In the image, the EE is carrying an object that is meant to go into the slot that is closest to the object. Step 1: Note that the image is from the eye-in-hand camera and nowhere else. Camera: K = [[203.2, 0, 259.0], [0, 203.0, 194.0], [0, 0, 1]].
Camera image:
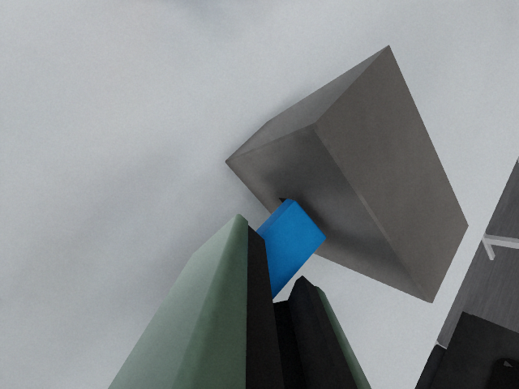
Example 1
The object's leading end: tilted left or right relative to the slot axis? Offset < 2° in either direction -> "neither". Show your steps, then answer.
Leading end at x=307, y=217
20 mm back along its center line: x=271, y=256
If it were straight, that would be at x=274, y=259
The difference has a component of 3.7 px left
At about 2.86 px/mm, that's 3.7 / 2.86 = 1.3 mm
Its rear end leans asin(1.3 / 20) = 4° that way, so its leading end points right
Answer: right
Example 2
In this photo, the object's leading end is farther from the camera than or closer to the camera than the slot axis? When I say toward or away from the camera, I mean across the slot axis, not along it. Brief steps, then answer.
Leading end at x=307, y=217, slot at x=297, y=215
Gap along the axis ≈ 3.5 mm
Pushed straight in, it lands at x=312, y=210
Its miss has a component of 12.5 px closer to the camera
Scale that way ≈ 0.85 px/mm
Offset = 12.5 / 0.85 = 14.7 mm
Answer: closer
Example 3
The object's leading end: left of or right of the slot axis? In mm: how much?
3.8 mm right
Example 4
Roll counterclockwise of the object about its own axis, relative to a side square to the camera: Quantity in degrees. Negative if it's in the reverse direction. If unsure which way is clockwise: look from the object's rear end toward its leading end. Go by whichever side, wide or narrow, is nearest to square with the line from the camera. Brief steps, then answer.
Across its leading end, its midline runs from x=291, y=198 to x=322, y=235
Square to the camera, that would run from x=287, y=199 to x=328, y=236
So it's rolled about 31° clockwise
Answer: -31
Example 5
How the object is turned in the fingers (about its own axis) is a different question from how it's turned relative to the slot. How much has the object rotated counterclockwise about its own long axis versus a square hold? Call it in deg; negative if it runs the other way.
-2
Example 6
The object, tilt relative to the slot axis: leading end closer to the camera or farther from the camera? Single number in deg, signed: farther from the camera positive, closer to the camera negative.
-7
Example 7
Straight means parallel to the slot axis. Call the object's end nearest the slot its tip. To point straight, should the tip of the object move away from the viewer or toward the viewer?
away
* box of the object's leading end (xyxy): [286, 197, 327, 237]
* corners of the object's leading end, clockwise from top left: x=286, y=197, x=295, y=199, x=327, y=237, x=316, y=232
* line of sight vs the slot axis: 70°
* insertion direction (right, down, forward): [0.65, -0.70, 0.29]
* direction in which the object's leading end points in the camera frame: [0.69, -0.70, 0.17]
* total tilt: 8°
